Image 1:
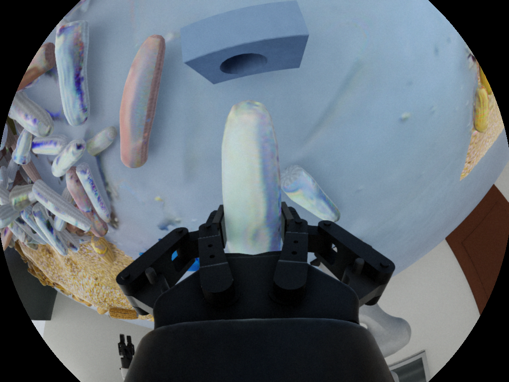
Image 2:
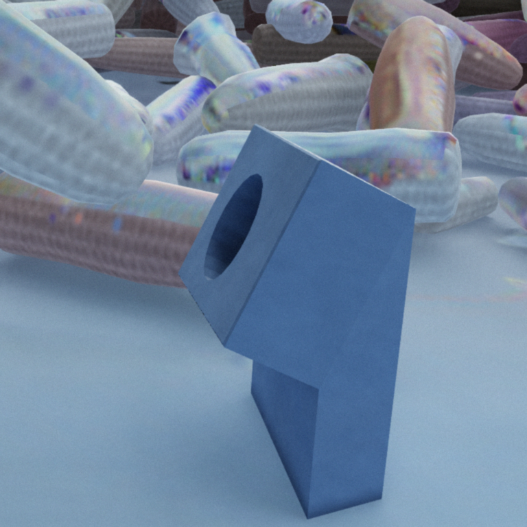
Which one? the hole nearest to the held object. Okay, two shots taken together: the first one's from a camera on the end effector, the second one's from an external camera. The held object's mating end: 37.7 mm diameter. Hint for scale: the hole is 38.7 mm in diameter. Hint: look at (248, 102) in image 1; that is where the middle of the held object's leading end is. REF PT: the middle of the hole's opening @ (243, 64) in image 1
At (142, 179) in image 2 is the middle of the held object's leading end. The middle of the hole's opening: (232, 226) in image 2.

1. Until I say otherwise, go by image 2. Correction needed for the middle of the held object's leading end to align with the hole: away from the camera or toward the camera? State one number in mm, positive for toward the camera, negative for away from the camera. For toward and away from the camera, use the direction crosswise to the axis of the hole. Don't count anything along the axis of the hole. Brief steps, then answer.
Image 2: leading end at (142, 179), hole at (232, 226)
Image 1: leading end at (248, 102), hole at (243, 64)
Let g be the gap along the axis, d the offset away from image 2's camera, and s the offset downward in image 2
s ≈ -1.0 mm
In image 2 it looks 32.8 mm out along the axis: 0.96 g + 0.28 d = 32.8
In image 1 it looks -2.1 mm across the axis (right is positive): -0.98 d + 0.21 s = -2.1
Solving: g = 33.6 mm, d = 1.9 mm
So: 1.9
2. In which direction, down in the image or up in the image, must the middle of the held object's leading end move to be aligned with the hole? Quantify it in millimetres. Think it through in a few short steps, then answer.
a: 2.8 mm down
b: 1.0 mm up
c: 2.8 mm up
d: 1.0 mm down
Leading end at (142, 179), hole at (232, 226)
Gap along the axis ≈ 33.6 mm
Pushed straight in, it lands at (232, 223)
Its miss has a component of 3.0 px up in the image
Scale that way ≈ 3.0 px/mm
Offset = 3.0 / 3.0 = 1.0 mm
So: d
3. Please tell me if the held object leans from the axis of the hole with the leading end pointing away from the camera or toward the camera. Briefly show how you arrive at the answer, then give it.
If it were straight, the held object would be seen about 79° from end-on
It's seen about 85° from end-on
Its rear end leans 85 - 79 = 6° away from the camera, so its leading end points toward the camera
So: Toward
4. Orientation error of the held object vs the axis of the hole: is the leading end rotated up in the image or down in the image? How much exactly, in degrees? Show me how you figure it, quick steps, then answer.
Leading end at (142, 179)
30 mm back along its center line: (63, 127)
If it were straight, that would be at (58, 138)
The difference has a component of 12.5 px up in the image
At about 3.16 px/mm, that's 12.5 / 3.16 = 4.0 mm
Its rear end leans asin(4.0 / 30) = 8° that way, so its leading end points down in the image
So: Down, 8 degrees
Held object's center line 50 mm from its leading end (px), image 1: (251, 165)
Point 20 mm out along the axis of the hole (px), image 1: (248, 86)
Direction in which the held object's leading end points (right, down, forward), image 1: [-0.05, -0.99, -0.16]
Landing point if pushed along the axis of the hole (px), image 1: (241, 64)
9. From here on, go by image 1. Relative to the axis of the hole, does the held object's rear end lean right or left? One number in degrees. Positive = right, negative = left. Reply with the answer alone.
-7
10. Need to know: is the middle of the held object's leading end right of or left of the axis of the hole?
Left
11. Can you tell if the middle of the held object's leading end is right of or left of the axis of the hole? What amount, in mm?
Left, 2.1 mm
